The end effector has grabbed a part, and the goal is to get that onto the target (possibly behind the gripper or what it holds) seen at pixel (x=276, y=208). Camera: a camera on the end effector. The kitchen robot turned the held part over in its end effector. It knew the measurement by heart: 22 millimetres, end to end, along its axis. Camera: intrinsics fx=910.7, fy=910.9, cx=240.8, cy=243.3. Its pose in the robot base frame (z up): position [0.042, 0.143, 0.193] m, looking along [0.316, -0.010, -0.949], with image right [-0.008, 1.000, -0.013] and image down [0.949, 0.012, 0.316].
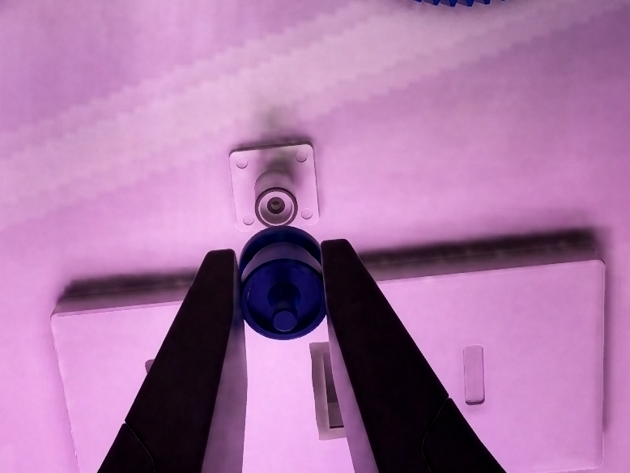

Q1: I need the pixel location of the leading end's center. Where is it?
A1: [282, 265]

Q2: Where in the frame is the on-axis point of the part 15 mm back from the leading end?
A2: [284, 300]

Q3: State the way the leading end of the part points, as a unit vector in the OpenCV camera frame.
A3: [0.02, -0.34, 0.94]

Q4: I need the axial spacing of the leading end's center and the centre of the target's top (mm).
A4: 27 mm

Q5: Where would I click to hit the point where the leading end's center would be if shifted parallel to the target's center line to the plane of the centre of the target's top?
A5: [278, 219]

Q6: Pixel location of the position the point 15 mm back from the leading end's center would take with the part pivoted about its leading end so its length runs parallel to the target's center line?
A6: [285, 298]

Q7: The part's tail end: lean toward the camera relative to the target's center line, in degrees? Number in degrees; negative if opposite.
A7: -1

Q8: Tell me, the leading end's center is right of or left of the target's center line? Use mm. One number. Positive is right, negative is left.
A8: 0

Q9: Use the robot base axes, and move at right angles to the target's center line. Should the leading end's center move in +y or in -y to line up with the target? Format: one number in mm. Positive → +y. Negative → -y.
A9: 0

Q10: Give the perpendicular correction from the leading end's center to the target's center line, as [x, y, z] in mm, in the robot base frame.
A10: [-2.1, -0.4, 0.0]

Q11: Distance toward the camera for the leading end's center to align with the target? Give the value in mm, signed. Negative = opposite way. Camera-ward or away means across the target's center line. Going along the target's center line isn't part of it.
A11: 2

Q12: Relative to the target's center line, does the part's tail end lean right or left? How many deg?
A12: left, 1 degree
